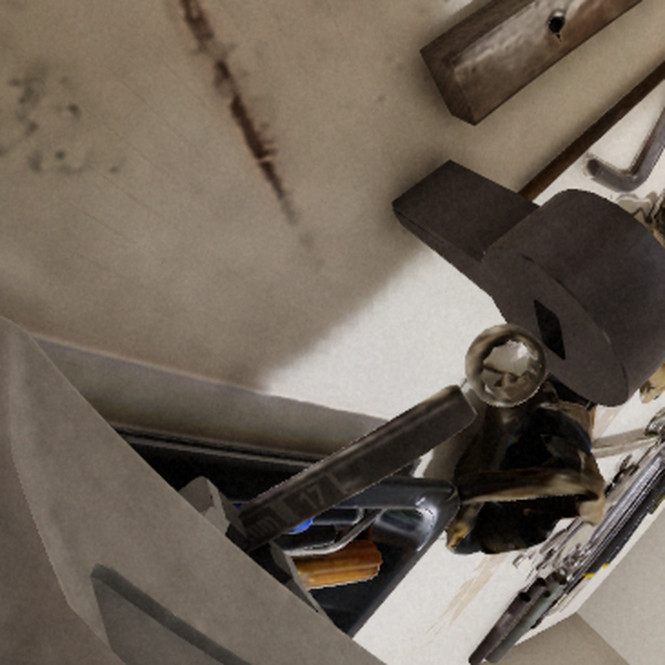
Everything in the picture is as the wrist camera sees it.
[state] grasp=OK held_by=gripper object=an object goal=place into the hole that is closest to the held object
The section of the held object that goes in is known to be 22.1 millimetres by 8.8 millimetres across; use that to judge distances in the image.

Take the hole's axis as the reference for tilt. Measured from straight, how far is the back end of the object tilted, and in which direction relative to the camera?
8°, away from the camera

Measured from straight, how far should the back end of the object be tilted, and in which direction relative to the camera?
8°, toward the camera

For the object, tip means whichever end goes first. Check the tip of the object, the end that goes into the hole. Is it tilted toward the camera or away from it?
Toward the camera

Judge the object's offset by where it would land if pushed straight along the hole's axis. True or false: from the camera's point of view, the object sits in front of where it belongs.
True

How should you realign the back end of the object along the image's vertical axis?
Tilt it down

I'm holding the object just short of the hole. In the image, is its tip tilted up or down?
Down

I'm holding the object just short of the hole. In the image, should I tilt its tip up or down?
Up
